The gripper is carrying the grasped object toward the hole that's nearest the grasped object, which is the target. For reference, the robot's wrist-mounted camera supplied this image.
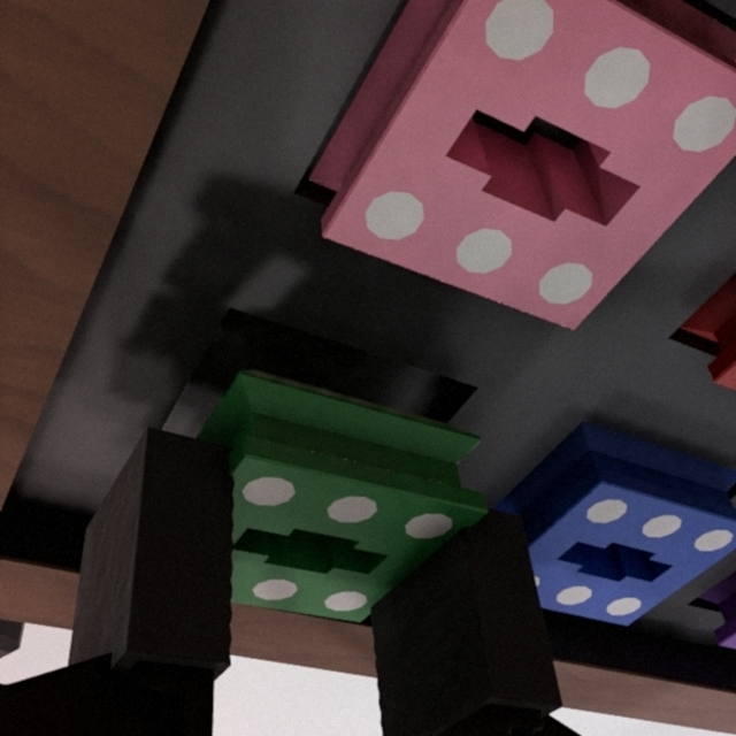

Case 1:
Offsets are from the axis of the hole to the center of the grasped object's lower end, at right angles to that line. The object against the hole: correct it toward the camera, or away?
away
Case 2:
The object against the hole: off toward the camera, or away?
toward the camera
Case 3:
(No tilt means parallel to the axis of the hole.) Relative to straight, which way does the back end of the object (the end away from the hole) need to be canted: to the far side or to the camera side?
Camera side
